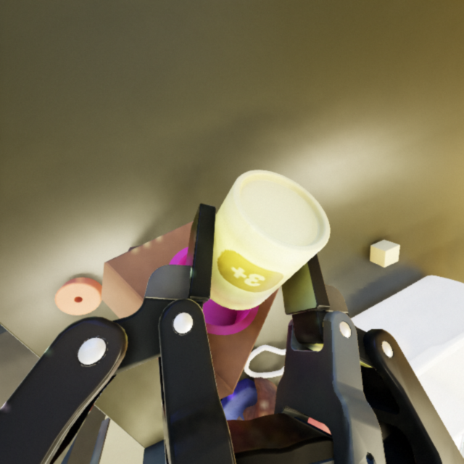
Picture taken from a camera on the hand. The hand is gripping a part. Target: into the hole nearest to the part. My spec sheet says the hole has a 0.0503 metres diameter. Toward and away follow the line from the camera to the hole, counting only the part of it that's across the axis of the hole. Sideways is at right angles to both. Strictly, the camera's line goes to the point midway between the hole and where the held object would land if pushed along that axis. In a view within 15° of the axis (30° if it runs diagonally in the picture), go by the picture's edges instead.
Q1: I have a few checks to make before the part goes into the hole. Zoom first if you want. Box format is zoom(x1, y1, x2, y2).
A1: zoom(120, 150, 370, 400)
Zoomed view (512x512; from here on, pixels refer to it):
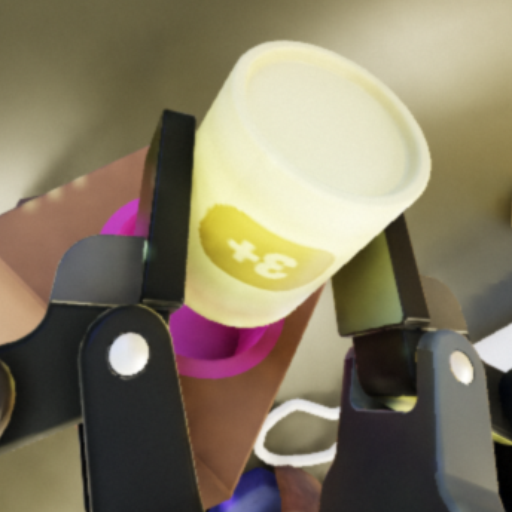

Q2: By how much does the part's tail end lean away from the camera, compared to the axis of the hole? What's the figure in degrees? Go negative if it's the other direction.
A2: -14

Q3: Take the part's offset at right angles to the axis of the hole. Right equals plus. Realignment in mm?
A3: -3 mm

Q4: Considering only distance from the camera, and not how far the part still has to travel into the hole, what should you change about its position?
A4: Move it closer to the camera
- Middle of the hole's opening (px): [198, 269]
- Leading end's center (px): [237, 235]
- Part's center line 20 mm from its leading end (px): [267, 197]
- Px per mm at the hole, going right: 3.5
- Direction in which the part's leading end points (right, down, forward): [-0.33, 0.57, 0.75]
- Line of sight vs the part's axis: 34°
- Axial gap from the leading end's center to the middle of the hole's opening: 17 mm
